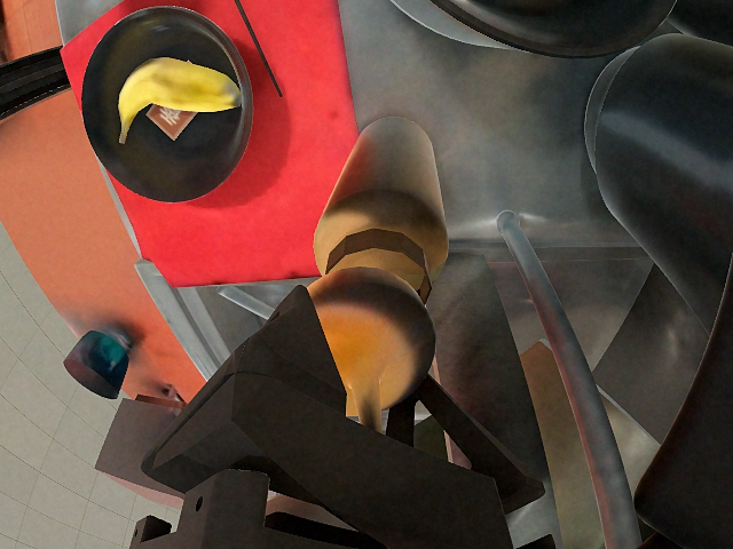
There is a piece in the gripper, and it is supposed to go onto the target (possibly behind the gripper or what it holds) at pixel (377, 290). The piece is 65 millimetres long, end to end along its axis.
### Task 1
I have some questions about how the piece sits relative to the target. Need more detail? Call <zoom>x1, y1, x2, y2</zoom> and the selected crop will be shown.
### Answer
<zoom>130, 100, 520, 490</zoom>
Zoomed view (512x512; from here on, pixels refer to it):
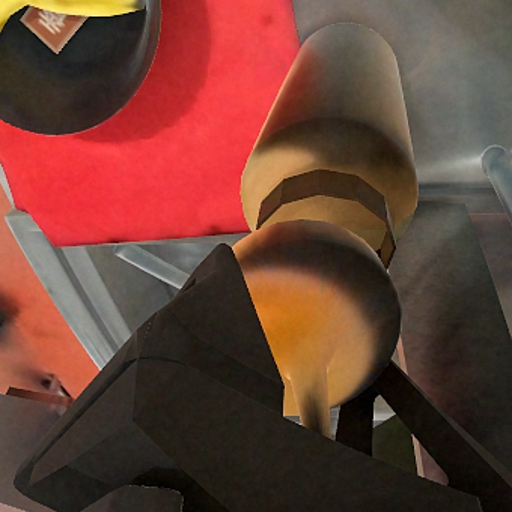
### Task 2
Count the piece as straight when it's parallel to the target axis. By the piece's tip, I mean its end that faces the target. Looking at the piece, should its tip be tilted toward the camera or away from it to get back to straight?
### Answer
toward
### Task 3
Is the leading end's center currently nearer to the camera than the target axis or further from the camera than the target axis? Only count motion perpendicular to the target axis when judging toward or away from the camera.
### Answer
nearer
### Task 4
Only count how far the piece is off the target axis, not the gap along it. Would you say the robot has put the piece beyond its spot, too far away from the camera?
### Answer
No
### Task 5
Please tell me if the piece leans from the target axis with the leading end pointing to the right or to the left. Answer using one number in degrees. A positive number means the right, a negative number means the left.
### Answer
-11
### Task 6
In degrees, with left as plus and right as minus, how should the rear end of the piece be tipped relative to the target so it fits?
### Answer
+11°
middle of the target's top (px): [324, 250]
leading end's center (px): [298, 310]
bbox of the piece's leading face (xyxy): [203, 219, 389, 384]
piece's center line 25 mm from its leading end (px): [312, 358]
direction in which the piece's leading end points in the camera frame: [-0.17, -0.36, 0.92]
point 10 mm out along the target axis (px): [324, 269]
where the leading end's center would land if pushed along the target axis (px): [304, 236]
